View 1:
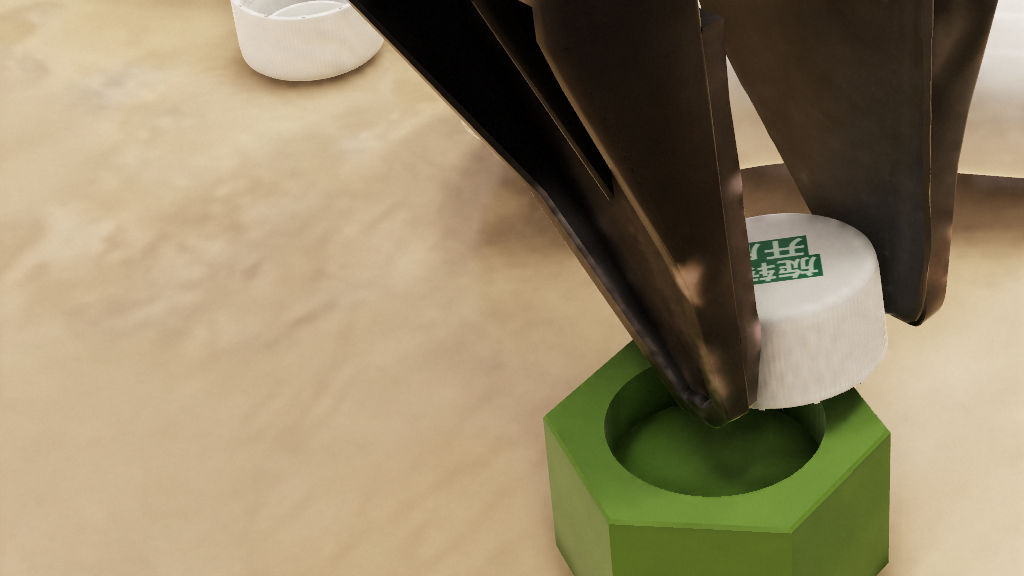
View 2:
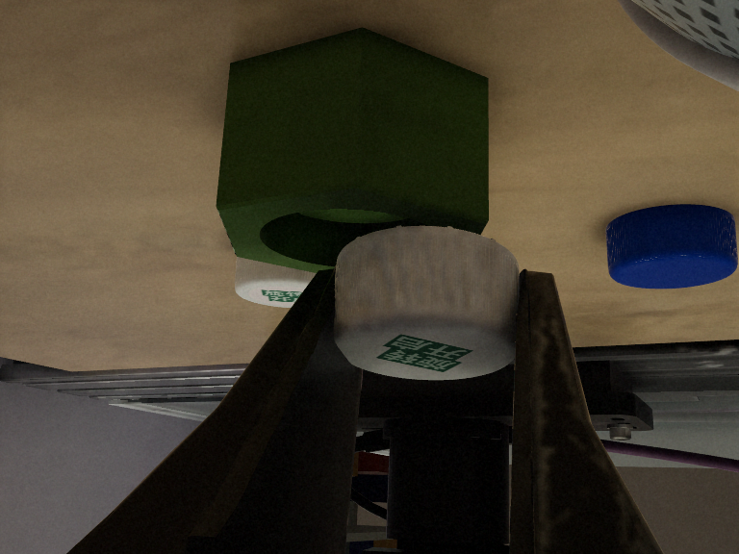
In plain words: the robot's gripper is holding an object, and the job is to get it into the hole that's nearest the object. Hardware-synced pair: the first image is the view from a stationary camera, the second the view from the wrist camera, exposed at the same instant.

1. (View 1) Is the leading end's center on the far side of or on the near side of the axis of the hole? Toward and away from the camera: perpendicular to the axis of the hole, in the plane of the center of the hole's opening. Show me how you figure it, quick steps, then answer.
View 1: leading end at (782, 352), hole at (714, 421)
View 2: leading end at (426, 267), hole at (351, 241)
Let g be the gap along the axis, d the offset away from view 1's camera, and s the offset to the right in view 1
s ≈ 10.0 mm
In view 1 it looks 9.6 mm out along the axis: 0.76 g + 0.65 d - 0.01 s = 9.6
In view 2 it looks 3.6 mm out along the axis: 0.95 g - 0.29 d + 0.13 s = 3.6
Solving: g = 5.1 mm, d = 8.9 mm
Final answer: far side

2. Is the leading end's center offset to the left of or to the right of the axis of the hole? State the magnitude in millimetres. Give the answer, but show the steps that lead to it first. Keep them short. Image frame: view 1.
Leading end at (782, 352), hole at (714, 421)
Gap along the axis ≈ 5.2 mm
Pushed straight in, it lands at (783, 380)
Its miss has a component of 70.0 px right
Scale that way ≈ 6.98 px/mm
Offset = 70.0 / 6.98 = 10.0 mm
Final answer: right, 10.0 mm

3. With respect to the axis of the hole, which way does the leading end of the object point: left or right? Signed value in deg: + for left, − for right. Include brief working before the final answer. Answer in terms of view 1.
Leading end at (782, 352)
10 mm back along its center line: (774, 293)
If it were straight, that would be at (781, 297)
The difference has a component of 6.6 px left
At about 7.11 px/mm, that's 6.6 / 7.11 = 0.9 mm
Its tail end leans asin(0.9 / 10) = 5° that way, so its leading end points right
Final answer: -5

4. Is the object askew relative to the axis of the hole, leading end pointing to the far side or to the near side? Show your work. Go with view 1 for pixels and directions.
If it were straight, the object would be seen about 51° from end-on
It's seen about 58° from end-on
Its tail end leans 58 - 51 = 7° to the far side, so its leading end points to the near side
Final answer: near side
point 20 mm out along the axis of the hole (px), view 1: (709, 311)
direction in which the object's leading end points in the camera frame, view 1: [0.17, 0.86, 0.49]
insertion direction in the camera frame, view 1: [0.09, 0.79, 0.60]
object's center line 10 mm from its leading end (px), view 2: (424, 323)
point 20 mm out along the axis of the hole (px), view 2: (345, 356)
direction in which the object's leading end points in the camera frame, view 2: [0.07, -0.91, 0.42]
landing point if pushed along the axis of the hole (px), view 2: (427, 238)

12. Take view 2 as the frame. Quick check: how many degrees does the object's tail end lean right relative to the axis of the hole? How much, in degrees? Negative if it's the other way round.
-2

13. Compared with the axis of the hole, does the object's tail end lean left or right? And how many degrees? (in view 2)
left, 2 degrees
